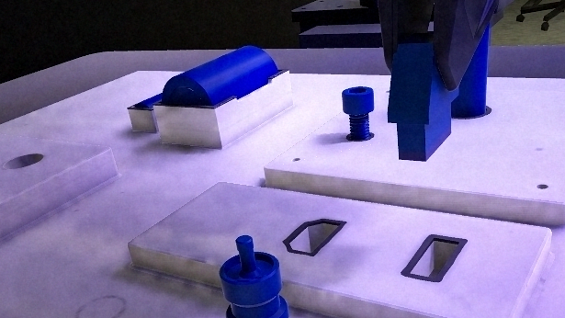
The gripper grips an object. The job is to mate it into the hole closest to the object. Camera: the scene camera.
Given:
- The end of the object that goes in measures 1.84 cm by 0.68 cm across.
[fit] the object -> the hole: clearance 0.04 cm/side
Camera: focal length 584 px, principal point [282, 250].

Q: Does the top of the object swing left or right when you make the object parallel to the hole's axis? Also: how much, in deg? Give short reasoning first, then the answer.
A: Bottom at [425, 145]
20 mm back along its center line: [423, 62]
If it were straight, that would be at [425, 62]
The difference has a component of 1.9 px left
At about 4.56 px/mm, that's 1.9 / 4.56 = 0.4 mm
Its top leans asin(0.4 / 20) = 1° that way, so its bottom points right
So: right, 1°
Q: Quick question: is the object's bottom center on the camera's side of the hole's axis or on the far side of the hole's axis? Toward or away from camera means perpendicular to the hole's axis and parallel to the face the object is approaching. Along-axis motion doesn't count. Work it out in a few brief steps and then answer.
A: Bottom at [425, 145], hole at [434, 256]
Gap along the axis ≈ 30.6 mm
Pushed straight in, it lands at [426, 253]
Its miss has a component of 3.7 px away from the camera
Scale that way ≈ 1.95 px/mm
Offset = 3.7 / 1.95 = 1.9 mm
So: far side
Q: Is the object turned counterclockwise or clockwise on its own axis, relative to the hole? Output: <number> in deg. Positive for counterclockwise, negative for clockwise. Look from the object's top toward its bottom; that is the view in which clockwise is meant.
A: +1
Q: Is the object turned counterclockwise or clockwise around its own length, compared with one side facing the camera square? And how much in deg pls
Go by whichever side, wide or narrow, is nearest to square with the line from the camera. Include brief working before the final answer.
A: Across its bottom, its midline runs from [412, 145] to [439, 146]
Square to the camera, that would run from [411, 146] to [440, 144]
So it's rolled about 21° clockwise
So: clockwise, 21°
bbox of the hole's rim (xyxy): [407, 237, 460, 278]
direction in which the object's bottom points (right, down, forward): [0.15, 0.85, 0.50]
